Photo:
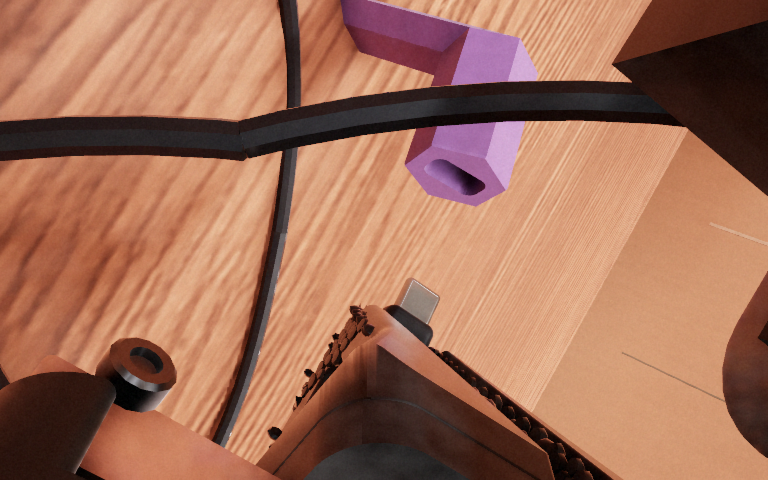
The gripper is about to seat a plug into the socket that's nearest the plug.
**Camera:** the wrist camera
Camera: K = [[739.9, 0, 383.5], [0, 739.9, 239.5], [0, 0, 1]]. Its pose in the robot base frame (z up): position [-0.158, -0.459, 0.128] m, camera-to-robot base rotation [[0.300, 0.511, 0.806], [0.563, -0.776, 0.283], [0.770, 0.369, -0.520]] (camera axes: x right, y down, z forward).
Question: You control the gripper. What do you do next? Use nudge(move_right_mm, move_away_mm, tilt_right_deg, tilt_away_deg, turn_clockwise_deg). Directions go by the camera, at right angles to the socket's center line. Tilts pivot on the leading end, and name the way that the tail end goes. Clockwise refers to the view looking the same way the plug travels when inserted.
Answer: nudge(-0.5, -2.1, 8, -1, 0)

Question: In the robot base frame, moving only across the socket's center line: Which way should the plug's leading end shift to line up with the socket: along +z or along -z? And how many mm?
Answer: 0 mm

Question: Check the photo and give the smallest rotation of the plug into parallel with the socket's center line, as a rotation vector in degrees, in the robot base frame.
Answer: [-8, 1, 2]

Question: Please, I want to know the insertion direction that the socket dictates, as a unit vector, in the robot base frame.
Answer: [0.00, 0.95, -0.32]

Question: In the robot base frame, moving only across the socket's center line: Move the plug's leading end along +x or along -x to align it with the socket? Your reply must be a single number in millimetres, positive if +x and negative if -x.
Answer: -2

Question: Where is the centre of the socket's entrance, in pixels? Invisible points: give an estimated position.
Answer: (454, 177)

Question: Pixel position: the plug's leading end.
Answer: (424, 286)

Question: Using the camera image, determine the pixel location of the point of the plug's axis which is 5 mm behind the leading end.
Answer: (414, 307)

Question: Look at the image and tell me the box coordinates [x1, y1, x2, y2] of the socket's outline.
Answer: [424, 159, 485, 195]

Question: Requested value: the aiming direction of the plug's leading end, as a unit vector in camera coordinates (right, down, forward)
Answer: [0.42, -0.81, 0.40]

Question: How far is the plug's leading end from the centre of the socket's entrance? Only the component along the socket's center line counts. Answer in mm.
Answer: 25 mm

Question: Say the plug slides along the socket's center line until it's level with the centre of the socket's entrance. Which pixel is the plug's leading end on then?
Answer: (455, 183)

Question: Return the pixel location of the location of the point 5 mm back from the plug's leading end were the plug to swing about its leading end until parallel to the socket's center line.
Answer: (418, 308)

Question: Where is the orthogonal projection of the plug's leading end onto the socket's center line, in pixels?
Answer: (423, 281)
